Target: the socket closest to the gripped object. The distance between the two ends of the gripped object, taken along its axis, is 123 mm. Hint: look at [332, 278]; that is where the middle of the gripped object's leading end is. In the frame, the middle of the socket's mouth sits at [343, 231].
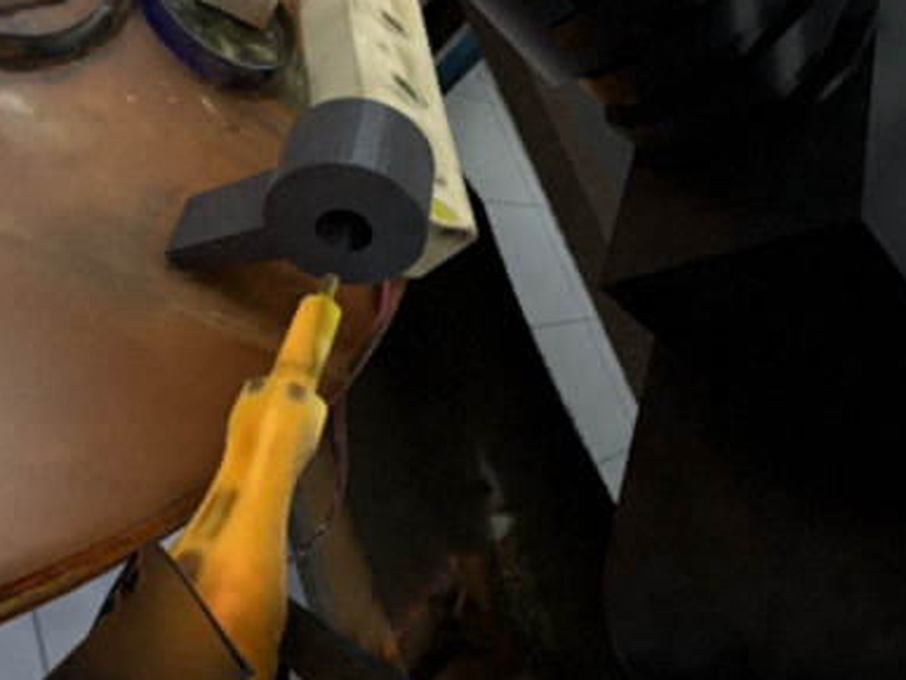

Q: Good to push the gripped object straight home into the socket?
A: No. Swing the gripped object's back end 6 degrees right, pivoting on its leading end. Then slide it straight in.
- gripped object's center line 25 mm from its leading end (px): [305, 350]
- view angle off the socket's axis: 46 degrees
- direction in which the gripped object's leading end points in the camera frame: [0.27, -0.82, 0.51]
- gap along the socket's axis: 18.4 mm
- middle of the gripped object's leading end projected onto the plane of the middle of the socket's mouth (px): [342, 231]
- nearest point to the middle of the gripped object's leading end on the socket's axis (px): [333, 279]
